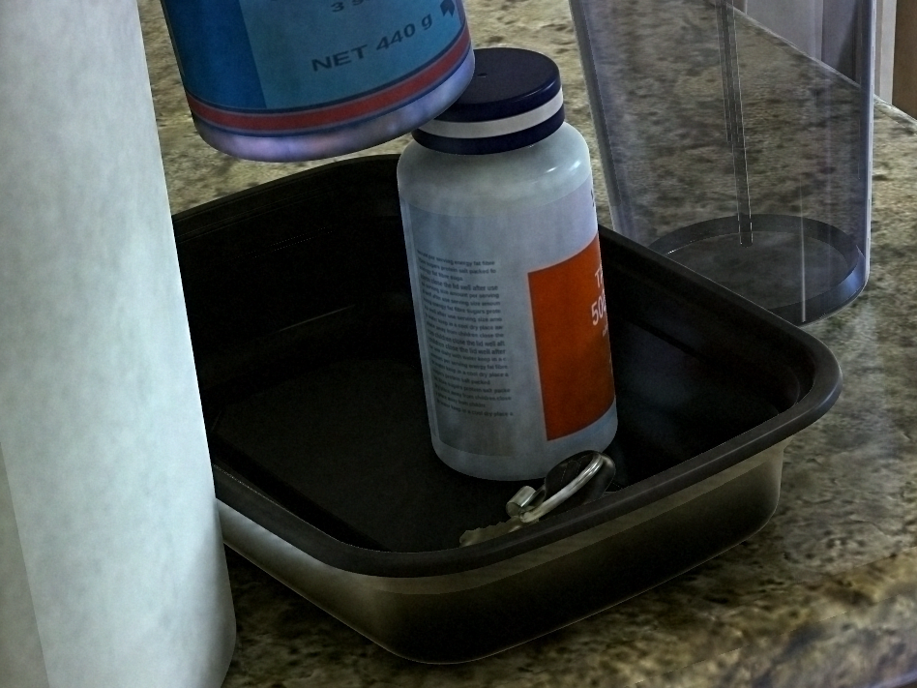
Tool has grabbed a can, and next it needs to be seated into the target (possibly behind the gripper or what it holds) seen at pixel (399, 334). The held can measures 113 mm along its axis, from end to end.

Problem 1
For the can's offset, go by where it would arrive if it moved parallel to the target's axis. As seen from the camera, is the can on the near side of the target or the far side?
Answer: near
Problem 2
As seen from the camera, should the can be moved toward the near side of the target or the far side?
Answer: far
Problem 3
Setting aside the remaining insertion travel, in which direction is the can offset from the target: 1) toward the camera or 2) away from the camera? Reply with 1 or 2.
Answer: 1
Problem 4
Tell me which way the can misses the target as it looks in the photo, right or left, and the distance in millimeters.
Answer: Left, 7.8 millimeters
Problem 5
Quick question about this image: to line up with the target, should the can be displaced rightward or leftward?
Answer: It should be displaced rightward.
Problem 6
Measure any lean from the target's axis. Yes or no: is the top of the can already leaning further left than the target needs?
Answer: yes
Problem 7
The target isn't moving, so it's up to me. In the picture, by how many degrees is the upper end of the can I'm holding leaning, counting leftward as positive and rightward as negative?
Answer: 6°
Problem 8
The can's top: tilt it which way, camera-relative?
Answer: Away from the camera.
